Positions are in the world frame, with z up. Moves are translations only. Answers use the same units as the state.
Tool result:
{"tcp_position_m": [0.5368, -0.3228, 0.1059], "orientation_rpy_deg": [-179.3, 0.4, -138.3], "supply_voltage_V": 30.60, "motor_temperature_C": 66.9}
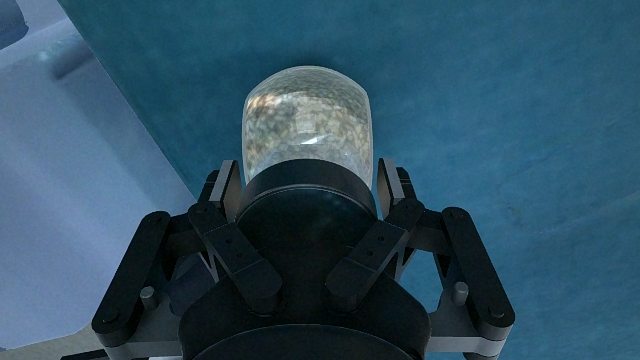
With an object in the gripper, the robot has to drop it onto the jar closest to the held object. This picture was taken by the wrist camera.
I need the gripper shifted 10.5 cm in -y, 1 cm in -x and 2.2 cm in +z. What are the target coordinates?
[0.5268, -0.4278, 0.1279]
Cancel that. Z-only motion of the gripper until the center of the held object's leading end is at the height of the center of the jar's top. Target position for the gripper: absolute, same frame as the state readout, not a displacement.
[0.5368, -0.3228, 0.0975]
